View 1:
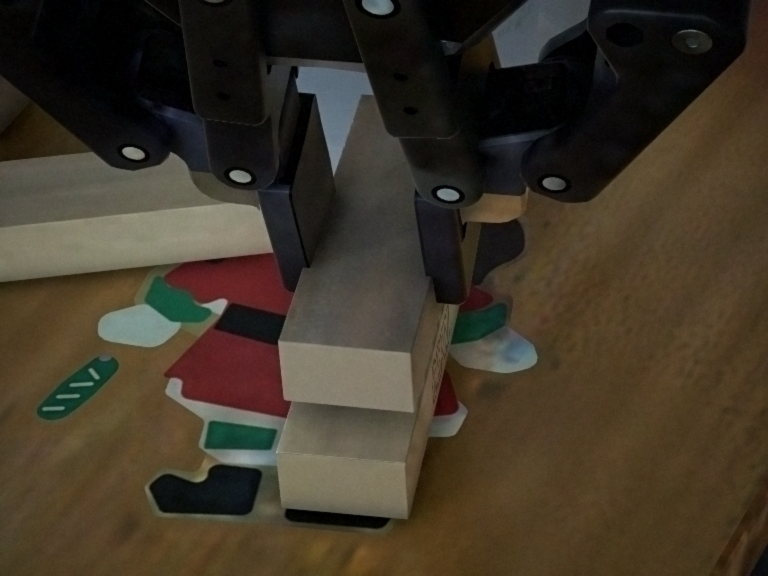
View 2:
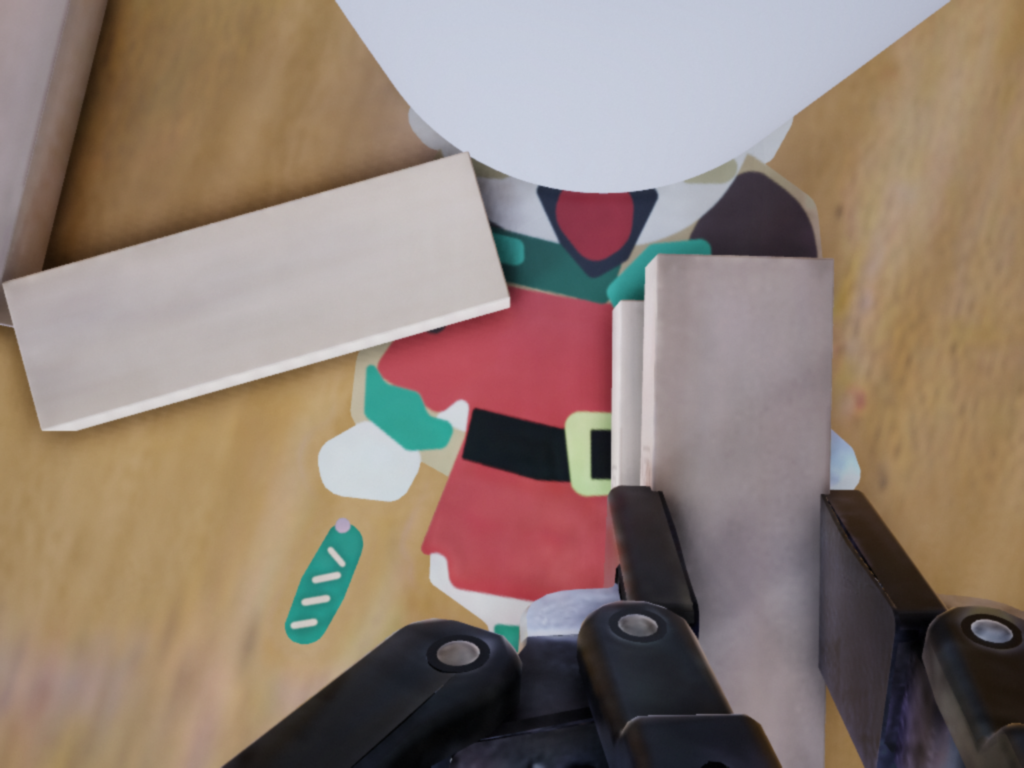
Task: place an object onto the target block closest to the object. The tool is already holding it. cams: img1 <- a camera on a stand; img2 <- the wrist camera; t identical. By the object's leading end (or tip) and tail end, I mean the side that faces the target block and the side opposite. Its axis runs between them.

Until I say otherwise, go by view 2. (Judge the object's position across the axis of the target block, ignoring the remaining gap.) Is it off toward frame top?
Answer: Yes

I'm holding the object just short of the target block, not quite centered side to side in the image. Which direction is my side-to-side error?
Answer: Rightward.

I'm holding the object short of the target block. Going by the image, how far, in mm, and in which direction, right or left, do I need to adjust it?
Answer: 2.1 mm, left
